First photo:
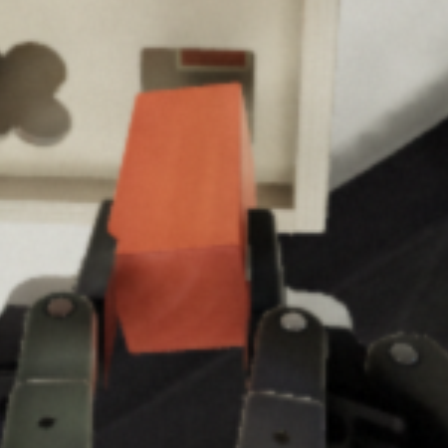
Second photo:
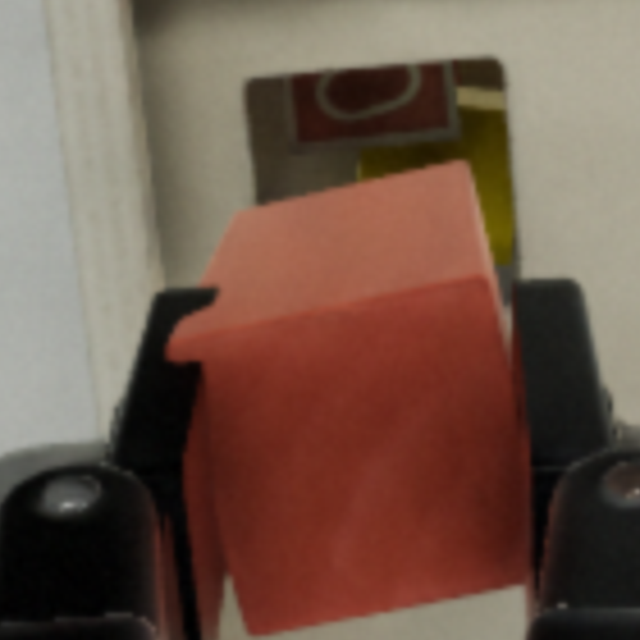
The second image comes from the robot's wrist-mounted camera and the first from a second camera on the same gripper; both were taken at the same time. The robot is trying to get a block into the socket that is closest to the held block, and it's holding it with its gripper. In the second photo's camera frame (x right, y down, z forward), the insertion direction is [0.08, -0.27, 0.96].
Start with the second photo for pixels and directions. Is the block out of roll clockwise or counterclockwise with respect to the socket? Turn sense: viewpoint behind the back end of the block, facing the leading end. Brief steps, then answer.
Across its leading end, its midline runs from [262, 326] to [495, 272]
Matched to the socket, that would run from [259, 309] to [498, 290]
So it's rolled about 9° counterclockwise
So: Counterclockwise

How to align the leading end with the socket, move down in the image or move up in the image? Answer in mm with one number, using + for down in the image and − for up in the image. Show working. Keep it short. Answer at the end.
Leading end at [378, 299], socket at [384, 196]
Gap along the axis ≈ 26.7 mm
Pushed straight in, it lands at [378, 252]
Its miss has a component of 55.7 px down in the image
Scale that way ≈ 7.35 px/mm
Offset = 55.7 / 7.35 = 7.6 mm
So: -7.6

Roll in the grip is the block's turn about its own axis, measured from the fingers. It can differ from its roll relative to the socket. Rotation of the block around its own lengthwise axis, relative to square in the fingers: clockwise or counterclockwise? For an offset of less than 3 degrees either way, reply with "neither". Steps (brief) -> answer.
Across its leading end, its midline runs from [262, 326] to [495, 272]
Square in the fingers, that would run from [258, 304] to [498, 295]
So it's rolled about 11° counterclockwise
So: Counterclockwise

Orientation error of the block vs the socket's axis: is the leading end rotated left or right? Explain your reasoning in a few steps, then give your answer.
Leading end at [378, 299]
50 mm back along its center line: [363, 428]
If it were straight, that would be at [378, 428]
The difference has a component of 14.2 px left
At about 10.79 px/mm, that's 14.2 / 10.79 = 1.3 mm
Its back end leans asin(1.3 / 50) = 1° that way, so its leading end points right
So: Right
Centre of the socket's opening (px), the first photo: [197, 98]
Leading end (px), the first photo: [196, 130]
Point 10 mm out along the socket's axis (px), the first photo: [195, 116]
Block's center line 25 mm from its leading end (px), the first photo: [191, 190]
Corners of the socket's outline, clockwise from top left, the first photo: [139, 47], [255, 50], [253, 146], [144, 142]
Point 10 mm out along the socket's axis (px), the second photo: [384, 210]
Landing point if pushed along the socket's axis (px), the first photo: [202, 77]

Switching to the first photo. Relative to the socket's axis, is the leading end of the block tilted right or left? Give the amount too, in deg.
2 degrees left
